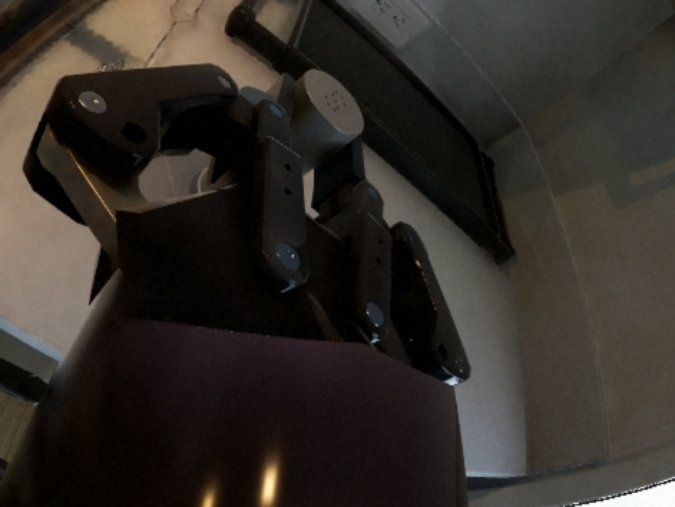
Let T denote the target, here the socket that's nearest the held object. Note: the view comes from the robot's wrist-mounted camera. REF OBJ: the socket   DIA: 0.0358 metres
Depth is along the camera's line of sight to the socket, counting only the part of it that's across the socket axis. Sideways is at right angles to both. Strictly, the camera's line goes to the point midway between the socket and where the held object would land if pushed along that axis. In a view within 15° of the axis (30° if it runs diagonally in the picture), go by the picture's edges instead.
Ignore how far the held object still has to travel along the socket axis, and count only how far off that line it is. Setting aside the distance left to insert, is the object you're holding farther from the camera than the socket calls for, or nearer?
Nearer
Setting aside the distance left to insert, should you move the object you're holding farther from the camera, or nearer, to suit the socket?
Farther
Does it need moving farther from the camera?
Yes.
